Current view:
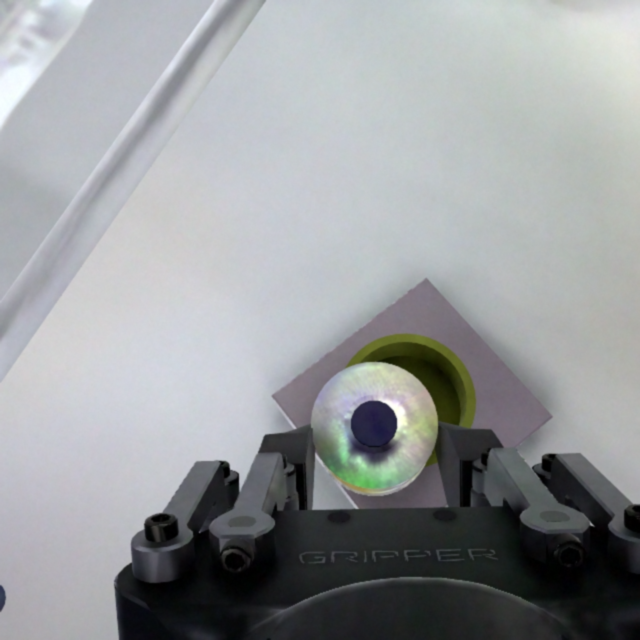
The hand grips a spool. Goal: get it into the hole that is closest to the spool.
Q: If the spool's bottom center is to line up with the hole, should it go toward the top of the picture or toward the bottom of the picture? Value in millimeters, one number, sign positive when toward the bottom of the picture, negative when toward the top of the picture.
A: -15.0
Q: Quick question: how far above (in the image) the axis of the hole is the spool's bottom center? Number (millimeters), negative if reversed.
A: -15.0
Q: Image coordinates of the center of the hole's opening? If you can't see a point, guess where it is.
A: (406, 399)
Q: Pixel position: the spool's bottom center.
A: (373, 438)
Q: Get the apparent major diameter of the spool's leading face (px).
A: 114 px
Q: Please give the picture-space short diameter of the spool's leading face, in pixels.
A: 112 px
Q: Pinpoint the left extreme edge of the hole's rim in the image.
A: (345, 399)
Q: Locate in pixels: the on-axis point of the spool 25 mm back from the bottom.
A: (373, 425)
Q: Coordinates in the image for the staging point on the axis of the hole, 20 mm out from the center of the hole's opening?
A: (409, 385)
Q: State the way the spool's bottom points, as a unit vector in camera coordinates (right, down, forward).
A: [0.07, 0.31, 0.95]
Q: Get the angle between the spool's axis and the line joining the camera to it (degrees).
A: 9°
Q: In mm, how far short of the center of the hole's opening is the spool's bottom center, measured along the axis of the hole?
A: Unclear from nearly end-on: probably 0 to 14 mm. A look from the side would settle it.
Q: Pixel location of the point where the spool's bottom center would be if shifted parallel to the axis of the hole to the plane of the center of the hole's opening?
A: (373, 442)
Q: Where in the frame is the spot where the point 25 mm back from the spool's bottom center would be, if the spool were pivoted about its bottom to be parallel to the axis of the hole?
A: (374, 423)
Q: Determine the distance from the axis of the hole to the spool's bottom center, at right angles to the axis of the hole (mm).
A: 19.0 mm
